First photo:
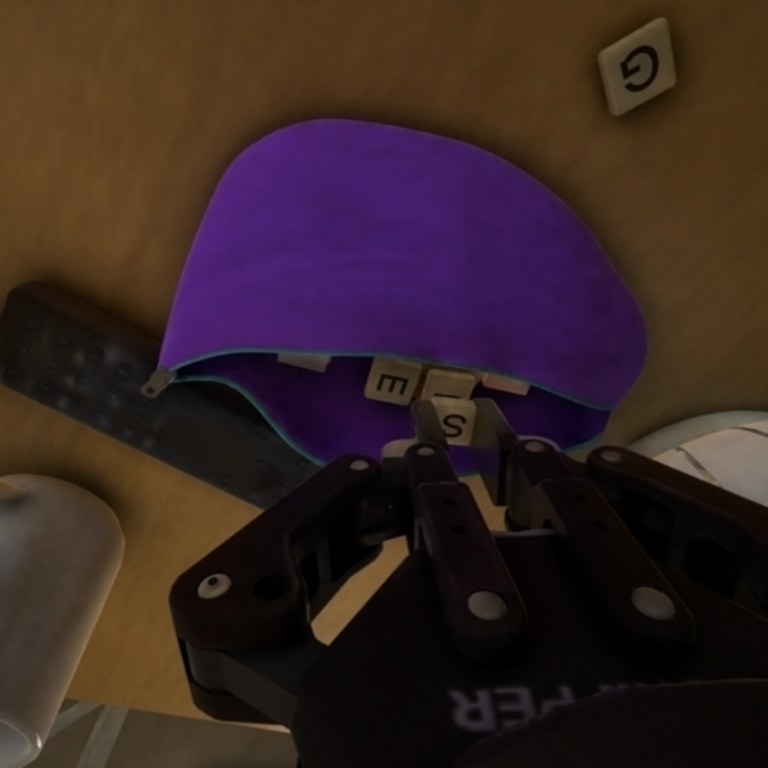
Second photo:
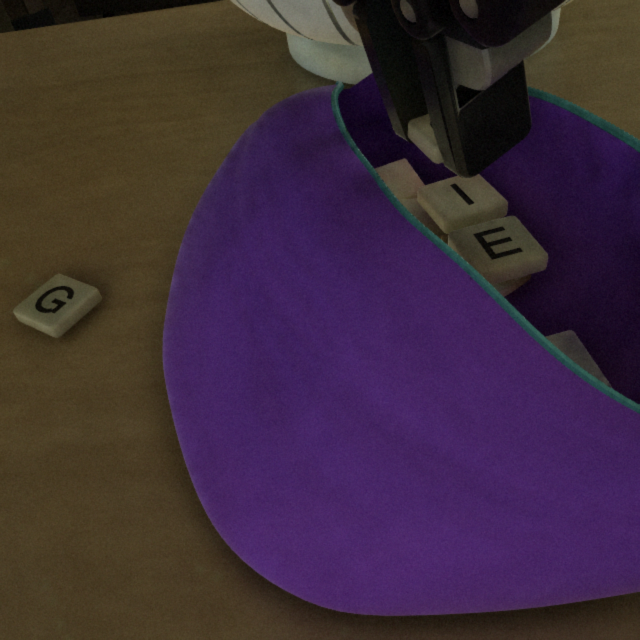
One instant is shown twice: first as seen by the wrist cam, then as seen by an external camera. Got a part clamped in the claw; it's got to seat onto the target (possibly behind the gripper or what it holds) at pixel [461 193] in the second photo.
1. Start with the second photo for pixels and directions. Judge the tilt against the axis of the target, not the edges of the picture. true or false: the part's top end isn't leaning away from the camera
false
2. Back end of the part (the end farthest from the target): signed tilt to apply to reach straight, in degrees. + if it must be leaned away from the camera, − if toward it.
-2°
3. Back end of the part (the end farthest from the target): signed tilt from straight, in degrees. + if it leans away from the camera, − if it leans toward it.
2°
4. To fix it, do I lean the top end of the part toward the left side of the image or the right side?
Left side
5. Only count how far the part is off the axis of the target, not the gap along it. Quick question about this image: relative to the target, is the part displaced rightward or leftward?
It's displaced leftward.
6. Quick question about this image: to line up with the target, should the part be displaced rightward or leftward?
It should be displaced rightward.
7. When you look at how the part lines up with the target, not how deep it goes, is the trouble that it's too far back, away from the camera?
No
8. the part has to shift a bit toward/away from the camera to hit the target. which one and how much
away, 4.8 mm
